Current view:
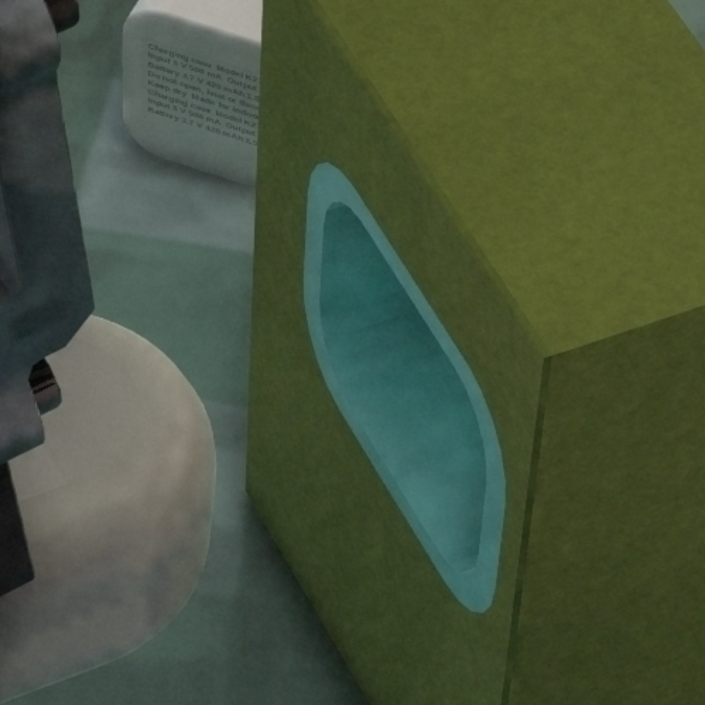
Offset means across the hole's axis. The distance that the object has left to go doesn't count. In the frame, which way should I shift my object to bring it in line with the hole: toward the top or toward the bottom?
bottom

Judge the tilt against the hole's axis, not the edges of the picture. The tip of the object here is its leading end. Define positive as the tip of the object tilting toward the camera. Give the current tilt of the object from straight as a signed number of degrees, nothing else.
-4.7

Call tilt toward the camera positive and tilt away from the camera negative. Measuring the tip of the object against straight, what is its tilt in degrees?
-4.7°

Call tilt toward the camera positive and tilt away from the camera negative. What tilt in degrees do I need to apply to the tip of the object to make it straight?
+4.7°

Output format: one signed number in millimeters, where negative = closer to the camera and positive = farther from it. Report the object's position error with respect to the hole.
-28.6

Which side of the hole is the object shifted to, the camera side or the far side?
The camera side, 28.6 mm.
